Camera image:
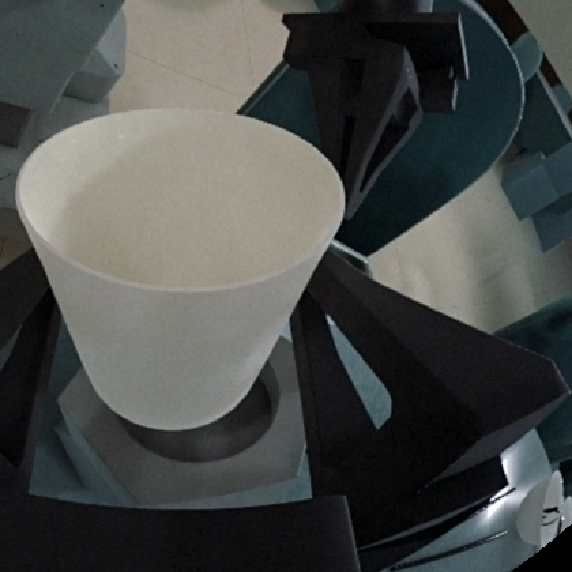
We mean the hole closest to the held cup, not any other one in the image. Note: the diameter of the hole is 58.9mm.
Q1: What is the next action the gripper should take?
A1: Shift the held cup 9 mm to the right and 4 mm further from the camera. Then push it straight in.
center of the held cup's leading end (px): (171, 363)
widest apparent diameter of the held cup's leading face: 161 px
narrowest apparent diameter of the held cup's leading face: 125 px
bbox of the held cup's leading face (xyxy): [91, 306, 251, 432]
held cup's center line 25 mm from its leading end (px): (174, 315)
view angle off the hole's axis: 29°
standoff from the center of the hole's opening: 24 mm
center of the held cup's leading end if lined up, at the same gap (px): (201, 355)
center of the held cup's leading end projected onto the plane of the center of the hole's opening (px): (169, 397)
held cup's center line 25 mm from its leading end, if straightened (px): (173, 315)
